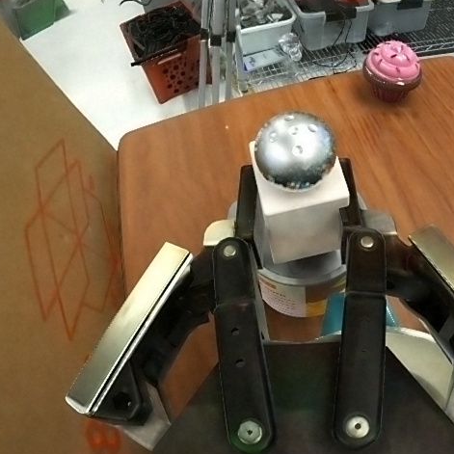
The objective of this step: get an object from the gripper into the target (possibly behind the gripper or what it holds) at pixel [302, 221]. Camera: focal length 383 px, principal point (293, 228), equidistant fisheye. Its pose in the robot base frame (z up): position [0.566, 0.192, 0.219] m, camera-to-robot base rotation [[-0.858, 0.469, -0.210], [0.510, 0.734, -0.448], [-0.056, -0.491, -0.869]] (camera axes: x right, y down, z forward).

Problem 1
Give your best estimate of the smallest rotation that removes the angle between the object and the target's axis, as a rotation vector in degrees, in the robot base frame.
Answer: [10, -6, 0]
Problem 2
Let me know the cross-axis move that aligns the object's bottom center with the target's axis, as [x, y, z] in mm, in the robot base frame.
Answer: [-1.3, -2.3, 0.0]
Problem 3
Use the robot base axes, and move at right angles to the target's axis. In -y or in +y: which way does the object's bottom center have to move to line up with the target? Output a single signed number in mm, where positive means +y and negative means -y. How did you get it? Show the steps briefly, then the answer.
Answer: Move right ≈ 0.1 mm, along [-0.88, 0.47, 0.00]
Move away from the camera ≈ 2.7 mm, along [-0.47, -0.88, 0.00]
y: 0.1 × 0.47 + 2.7 × -0.88 = -2.3 mm
Answer: -2.3
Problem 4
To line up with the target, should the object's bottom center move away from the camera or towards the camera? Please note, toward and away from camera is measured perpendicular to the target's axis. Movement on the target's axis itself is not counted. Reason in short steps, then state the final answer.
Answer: Bottom at (302, 221), target at (302, 221)
Gap along the axis ≈ 4.2 mm
Pushed straight in, it lands at (302, 226)
Its miss has a component of 4.8 px towards the camera
Scale that way ≈ 1.79 px/mm
Offset = 4.8 / 1.79 = 2.7 mm
Answer: Away
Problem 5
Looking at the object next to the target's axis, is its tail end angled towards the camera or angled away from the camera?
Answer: Towards
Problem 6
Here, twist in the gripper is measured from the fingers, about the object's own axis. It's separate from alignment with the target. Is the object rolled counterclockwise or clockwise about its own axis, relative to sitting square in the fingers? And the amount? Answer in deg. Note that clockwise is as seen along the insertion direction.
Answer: 10° counterclockwise
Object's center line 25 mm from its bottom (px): (300, 201)
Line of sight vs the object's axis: 19°
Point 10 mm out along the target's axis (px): (301, 210)
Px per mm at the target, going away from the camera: 1.8
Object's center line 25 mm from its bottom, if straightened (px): (300, 191)
